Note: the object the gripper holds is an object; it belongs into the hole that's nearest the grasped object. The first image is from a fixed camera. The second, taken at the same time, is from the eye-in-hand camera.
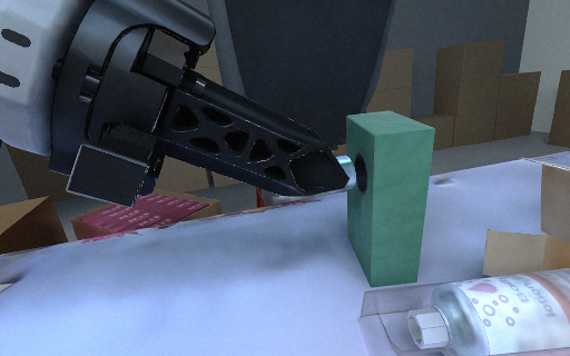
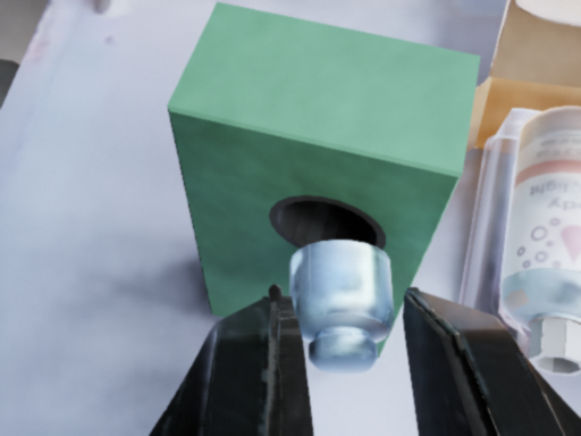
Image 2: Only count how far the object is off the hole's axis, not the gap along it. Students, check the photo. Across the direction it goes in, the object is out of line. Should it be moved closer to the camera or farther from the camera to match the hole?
Farther
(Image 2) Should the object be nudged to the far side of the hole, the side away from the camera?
Yes
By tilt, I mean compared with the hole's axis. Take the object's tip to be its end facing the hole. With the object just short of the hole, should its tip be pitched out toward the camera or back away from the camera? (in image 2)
Out toward the camera
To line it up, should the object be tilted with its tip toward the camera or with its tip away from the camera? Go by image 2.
Tilt it 2.0° with its tip toward the camera.
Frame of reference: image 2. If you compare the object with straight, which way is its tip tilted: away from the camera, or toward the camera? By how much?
Away from the camera, 2.0 degrees
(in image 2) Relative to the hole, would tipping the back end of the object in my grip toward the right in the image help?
No
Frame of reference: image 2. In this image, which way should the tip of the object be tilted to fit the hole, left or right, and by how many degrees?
Right, 14.3 degrees
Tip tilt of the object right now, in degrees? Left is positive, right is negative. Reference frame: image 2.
+14.3°
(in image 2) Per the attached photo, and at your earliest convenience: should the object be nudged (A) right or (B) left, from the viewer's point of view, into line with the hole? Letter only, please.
B
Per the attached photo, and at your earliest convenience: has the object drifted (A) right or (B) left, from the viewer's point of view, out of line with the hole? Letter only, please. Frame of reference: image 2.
A
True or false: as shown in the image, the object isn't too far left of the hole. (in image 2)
True
